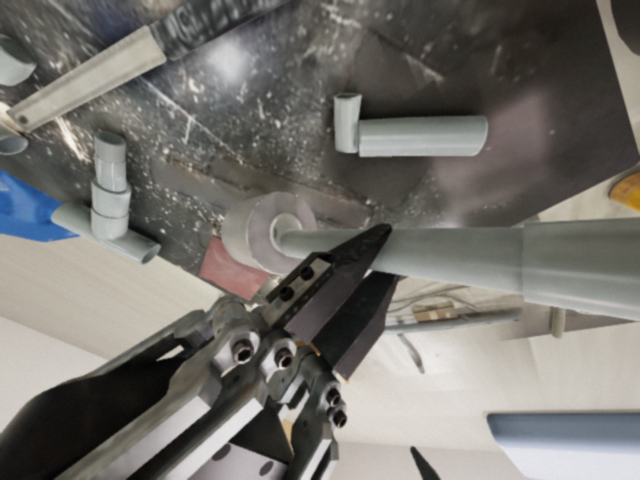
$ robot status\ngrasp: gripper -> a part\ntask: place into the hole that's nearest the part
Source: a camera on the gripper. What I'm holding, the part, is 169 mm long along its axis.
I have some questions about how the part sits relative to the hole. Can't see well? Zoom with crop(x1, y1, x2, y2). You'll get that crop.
crop(250, 180, 360, 290)
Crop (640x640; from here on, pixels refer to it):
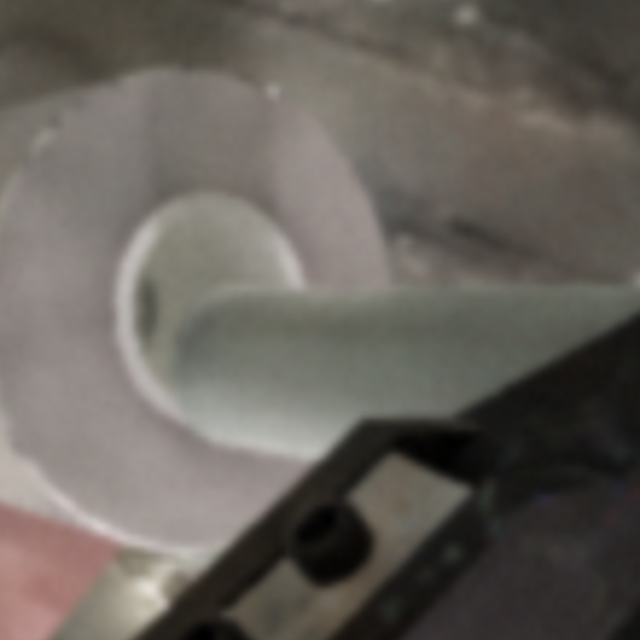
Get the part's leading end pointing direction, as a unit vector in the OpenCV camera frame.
[-0.68, -0.03, 0.74]
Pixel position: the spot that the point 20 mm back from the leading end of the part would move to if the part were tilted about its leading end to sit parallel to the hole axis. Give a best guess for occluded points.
[323, 374]
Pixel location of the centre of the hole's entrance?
[216, 311]
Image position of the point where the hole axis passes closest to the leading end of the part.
[225, 312]
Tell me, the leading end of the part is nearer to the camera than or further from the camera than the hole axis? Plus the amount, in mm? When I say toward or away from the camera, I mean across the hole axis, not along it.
1.4 mm further
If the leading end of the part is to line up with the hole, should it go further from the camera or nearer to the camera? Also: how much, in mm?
1.4 mm nearer
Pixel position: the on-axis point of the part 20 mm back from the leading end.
[322, 372]
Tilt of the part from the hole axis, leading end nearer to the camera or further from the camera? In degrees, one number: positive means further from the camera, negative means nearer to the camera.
1
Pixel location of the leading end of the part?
[230, 365]
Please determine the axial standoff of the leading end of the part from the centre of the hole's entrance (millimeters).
2.2
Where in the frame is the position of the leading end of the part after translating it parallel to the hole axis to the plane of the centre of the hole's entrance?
[221, 364]
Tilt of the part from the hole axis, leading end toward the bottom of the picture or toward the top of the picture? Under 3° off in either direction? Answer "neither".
neither
